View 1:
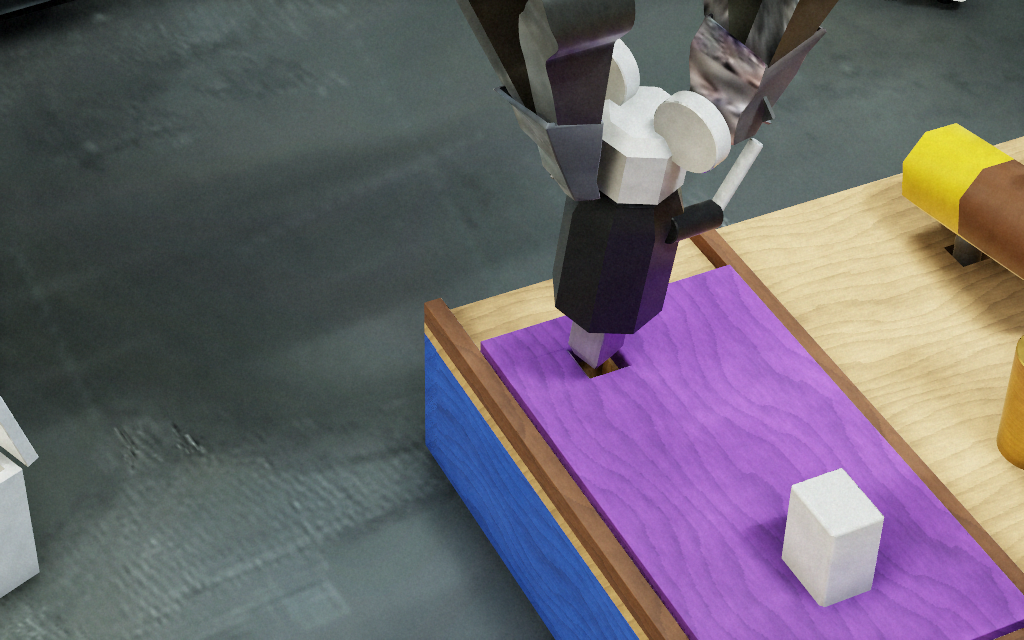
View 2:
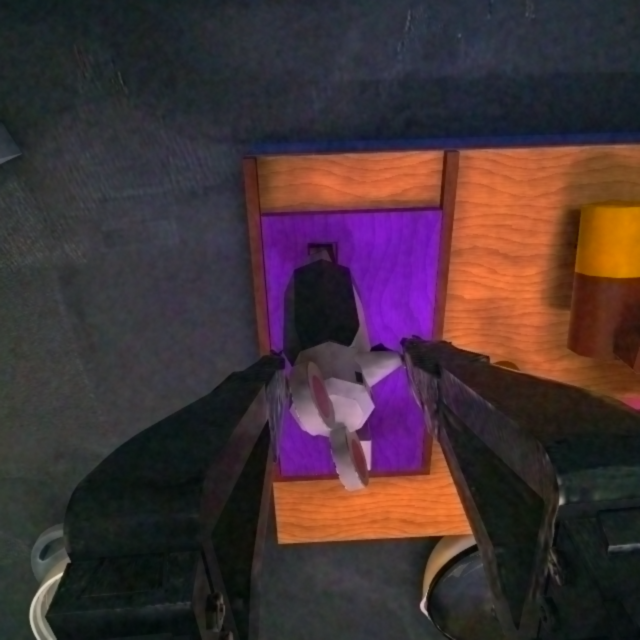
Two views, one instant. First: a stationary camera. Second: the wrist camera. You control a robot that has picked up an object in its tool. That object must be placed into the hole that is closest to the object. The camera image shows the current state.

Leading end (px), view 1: [593, 354]
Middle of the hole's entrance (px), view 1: [598, 356]
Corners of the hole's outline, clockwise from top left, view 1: [567, 349], [608, 336], [630, 363], [589, 377]
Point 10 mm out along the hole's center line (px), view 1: [600, 326]
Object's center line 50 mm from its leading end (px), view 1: [622, 220]
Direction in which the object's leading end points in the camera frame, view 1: [-0.11, 0.63, 0.77]
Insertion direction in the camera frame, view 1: [-0.02, 0.76, 0.65]
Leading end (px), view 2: [319, 259]
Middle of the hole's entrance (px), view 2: [323, 257]
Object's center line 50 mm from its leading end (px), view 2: [325, 334]
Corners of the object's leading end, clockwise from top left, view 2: [306, 254], [324, 247], [331, 263], [314, 270]
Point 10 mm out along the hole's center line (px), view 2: [324, 265]
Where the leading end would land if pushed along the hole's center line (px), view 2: [319, 257]
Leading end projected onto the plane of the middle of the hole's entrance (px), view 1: [593, 358]
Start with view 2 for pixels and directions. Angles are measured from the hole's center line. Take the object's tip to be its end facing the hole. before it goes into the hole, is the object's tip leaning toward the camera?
yes
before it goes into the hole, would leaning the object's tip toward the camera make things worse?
yes
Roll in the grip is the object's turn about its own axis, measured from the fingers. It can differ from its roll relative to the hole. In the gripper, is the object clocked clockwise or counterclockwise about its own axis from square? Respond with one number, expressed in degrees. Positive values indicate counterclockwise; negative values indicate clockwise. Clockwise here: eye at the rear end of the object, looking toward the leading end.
18.1
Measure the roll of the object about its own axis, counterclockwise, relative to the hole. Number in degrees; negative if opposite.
22.1
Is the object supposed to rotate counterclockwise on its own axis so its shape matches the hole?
No
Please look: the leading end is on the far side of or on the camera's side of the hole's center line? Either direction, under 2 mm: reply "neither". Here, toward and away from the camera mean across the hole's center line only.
neither
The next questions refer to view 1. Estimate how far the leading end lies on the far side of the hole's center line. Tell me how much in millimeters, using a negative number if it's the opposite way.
-1.0
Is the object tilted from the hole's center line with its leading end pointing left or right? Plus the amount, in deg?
Left, 5.6 degrees
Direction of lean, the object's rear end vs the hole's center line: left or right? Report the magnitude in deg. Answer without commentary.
Right, 5.6 degrees
